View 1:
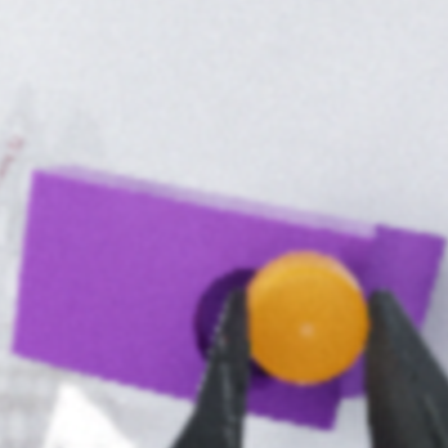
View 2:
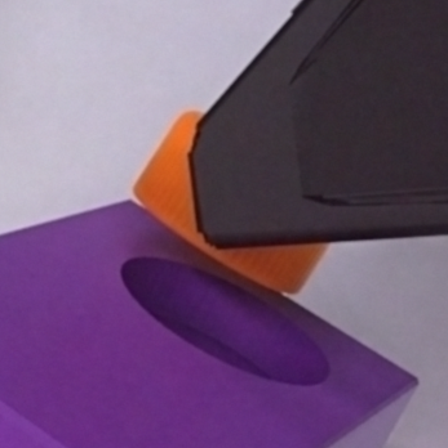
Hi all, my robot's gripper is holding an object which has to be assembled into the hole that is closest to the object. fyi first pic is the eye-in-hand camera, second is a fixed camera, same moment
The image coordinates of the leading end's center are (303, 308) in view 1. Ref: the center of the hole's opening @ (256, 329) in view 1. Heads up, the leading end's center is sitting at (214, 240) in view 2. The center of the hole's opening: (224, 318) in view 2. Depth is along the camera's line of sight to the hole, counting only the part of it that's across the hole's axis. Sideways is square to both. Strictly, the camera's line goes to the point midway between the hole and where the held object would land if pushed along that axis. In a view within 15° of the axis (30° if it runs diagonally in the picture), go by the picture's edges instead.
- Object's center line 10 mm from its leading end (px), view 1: (306, 327)
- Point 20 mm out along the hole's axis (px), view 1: (236, 362)
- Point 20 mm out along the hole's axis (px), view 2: (311, 154)
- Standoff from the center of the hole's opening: 0.0041 m
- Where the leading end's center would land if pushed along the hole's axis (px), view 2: (197, 272)
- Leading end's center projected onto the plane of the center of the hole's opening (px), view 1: (305, 303)

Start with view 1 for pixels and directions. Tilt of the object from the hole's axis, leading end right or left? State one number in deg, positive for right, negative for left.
-10

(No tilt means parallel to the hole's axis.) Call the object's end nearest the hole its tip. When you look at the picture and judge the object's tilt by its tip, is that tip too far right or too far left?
The tip is too far left.

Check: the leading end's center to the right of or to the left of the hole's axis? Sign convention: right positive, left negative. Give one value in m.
0.0060

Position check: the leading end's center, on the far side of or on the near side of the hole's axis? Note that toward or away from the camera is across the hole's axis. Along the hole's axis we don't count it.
Near side

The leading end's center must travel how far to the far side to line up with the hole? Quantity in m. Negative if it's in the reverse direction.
0.0088

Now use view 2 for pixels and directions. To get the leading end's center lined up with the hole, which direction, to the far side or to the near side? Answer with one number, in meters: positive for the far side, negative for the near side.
-0.0096

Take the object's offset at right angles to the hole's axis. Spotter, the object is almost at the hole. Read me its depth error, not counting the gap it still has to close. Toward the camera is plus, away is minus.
-9.6 mm
